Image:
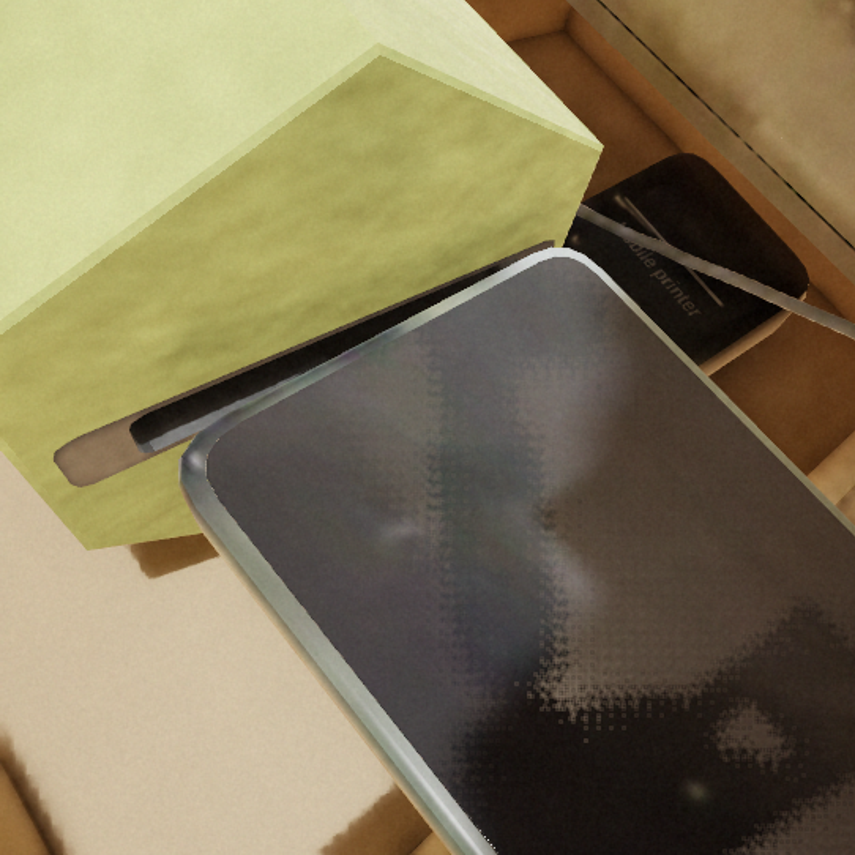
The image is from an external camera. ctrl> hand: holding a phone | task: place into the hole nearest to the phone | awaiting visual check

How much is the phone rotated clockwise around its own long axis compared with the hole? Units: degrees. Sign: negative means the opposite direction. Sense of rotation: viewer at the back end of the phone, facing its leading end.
-1
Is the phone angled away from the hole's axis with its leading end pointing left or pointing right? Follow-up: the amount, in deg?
3° left
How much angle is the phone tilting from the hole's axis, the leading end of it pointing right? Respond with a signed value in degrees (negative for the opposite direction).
-3
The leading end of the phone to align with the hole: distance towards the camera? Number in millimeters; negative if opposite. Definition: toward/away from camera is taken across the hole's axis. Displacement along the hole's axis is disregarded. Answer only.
-18.8
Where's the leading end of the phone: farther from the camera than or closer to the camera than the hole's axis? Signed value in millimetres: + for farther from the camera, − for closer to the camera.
-18.8
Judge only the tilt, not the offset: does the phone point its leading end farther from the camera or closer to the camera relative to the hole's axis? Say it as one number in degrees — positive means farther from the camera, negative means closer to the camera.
-1
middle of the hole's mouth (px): [358, 341]
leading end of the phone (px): [398, 333]
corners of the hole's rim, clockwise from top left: [124, 422], [523, 253], [511, 289], [141, 457]
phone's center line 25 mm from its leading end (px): [497, 444]
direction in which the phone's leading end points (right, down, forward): [-0.68, -0.72, 0.16]
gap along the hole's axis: 12.8 mm
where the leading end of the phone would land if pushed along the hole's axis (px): [354, 279]
